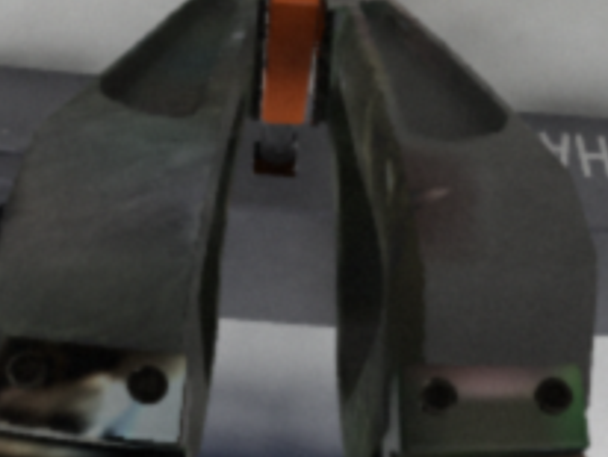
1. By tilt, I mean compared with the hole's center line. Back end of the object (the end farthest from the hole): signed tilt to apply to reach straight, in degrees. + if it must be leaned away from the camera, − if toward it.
14°

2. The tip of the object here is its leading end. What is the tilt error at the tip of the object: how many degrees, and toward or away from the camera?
14° away from the camera

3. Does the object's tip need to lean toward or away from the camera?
It needs to lean toward the camera.

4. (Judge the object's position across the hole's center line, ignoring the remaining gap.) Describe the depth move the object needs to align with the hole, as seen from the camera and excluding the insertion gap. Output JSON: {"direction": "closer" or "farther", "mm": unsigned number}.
{"direction": "closer", "mm": 2}

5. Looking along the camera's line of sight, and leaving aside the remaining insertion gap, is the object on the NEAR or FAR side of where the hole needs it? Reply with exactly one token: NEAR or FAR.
FAR
